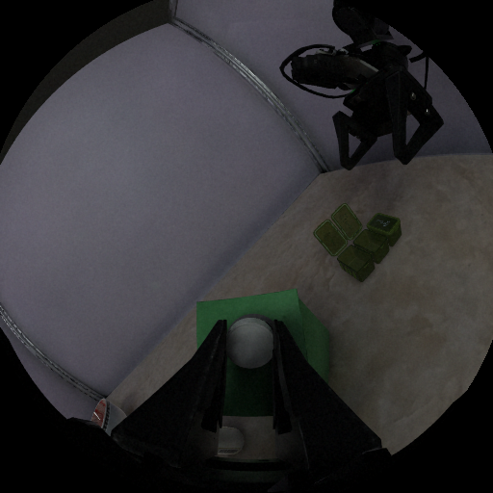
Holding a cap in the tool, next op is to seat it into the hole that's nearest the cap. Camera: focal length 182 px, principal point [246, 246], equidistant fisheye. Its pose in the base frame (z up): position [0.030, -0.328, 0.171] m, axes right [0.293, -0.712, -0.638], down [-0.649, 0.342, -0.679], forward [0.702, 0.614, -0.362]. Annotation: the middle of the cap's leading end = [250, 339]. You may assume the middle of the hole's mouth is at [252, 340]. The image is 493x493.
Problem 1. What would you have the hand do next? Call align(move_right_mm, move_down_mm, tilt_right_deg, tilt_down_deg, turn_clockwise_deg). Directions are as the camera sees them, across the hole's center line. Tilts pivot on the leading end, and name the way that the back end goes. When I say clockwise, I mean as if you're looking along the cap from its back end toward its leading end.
align(-0.2, 0.4, -10, -20, 0)

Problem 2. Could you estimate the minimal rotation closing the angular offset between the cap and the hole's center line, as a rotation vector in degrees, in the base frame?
[-14, 17, 5]

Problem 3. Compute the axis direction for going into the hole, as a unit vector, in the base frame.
[0.33, 0.53, -0.78]
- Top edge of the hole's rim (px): [252, 318]
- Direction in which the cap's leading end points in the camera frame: [0.03, 0.19, 0.98]
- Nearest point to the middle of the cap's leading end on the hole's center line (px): [250, 340]
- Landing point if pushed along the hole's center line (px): [252, 339]
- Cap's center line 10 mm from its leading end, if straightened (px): [247, 339]
